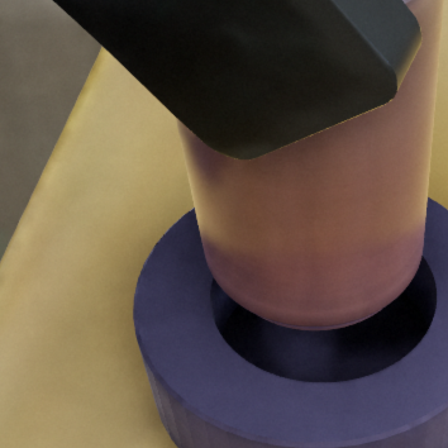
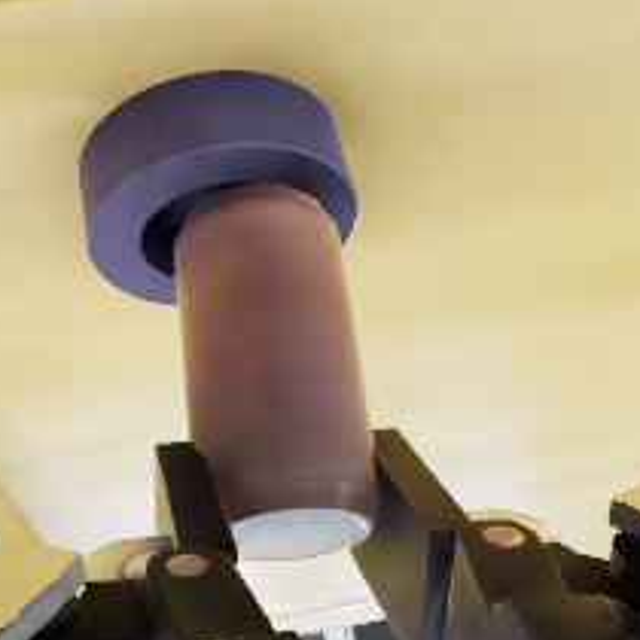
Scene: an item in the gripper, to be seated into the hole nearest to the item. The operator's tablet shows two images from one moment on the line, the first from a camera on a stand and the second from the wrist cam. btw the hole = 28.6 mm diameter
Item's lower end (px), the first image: [317, 256]
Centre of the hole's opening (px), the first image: [327, 292]
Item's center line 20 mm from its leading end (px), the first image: [311, 155]
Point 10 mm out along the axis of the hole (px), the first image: [325, 242]
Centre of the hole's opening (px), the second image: [224, 234]
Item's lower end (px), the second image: [253, 227]
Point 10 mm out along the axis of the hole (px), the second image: [233, 284]
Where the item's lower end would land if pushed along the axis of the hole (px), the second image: [252, 222]
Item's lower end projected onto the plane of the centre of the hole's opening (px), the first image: [318, 261]

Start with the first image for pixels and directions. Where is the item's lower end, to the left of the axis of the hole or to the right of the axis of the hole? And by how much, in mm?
Left, 1.0 mm

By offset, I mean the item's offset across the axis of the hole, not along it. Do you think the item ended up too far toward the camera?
No

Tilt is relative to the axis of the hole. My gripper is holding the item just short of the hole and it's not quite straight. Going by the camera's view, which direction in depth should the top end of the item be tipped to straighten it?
Away from the camera

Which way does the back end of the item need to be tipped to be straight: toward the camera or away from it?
The back end needs to be tipped away from the camera.

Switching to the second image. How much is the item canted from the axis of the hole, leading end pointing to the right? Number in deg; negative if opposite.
4
